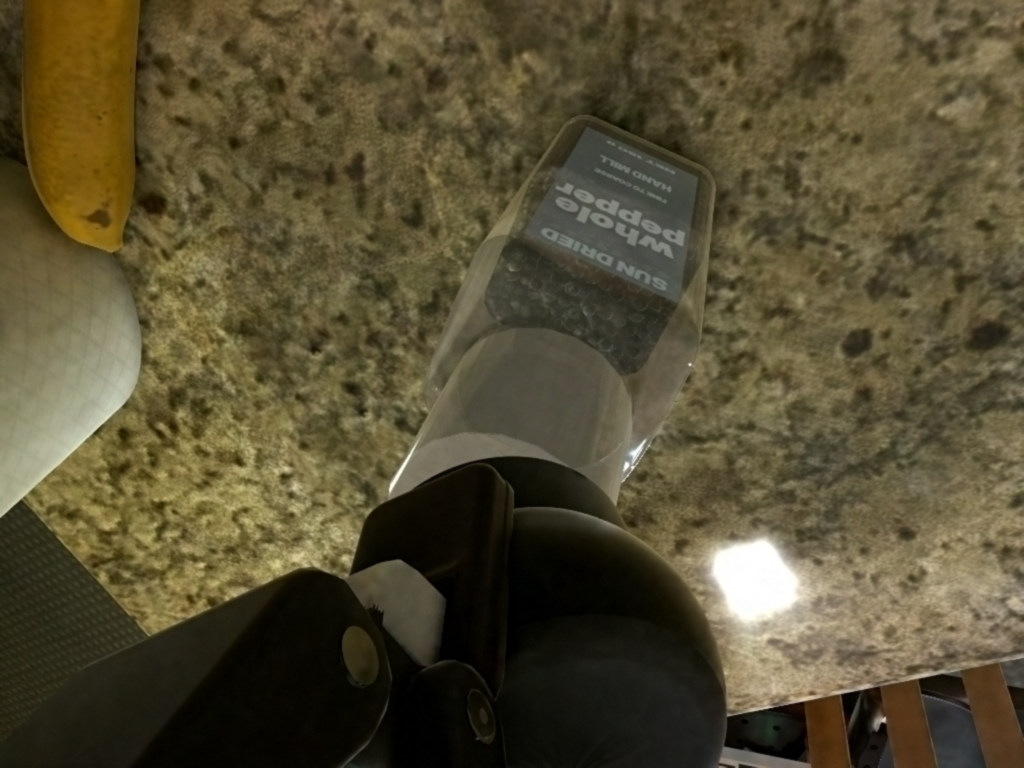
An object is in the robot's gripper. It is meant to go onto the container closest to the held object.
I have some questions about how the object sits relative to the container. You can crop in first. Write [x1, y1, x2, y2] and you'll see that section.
[290, 238, 820, 768]
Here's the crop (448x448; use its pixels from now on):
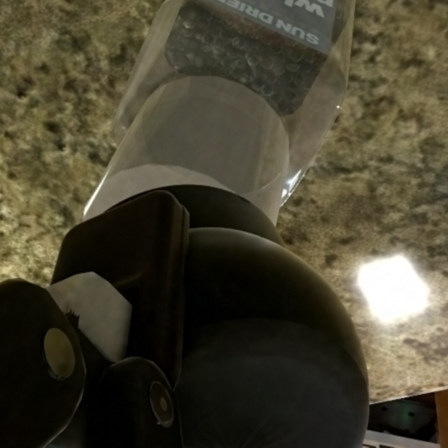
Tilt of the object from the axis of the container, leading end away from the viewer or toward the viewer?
away
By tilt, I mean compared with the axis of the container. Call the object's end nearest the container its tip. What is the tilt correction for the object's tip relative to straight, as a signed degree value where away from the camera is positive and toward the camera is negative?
-15°
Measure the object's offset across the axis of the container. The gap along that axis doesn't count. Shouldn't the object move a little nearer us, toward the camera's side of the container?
No
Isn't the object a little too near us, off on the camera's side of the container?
Yes
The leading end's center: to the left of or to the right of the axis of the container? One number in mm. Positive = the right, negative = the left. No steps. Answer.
3.5
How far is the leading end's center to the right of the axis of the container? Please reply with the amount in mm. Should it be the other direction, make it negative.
3.5
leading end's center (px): (174, 288)
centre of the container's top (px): (172, 244)
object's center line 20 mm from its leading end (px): (196, 355)
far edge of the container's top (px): (150, 308)
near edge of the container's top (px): (199, 171)
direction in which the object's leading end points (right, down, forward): [-0.22, -0.39, 0.89]
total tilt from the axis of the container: 26°
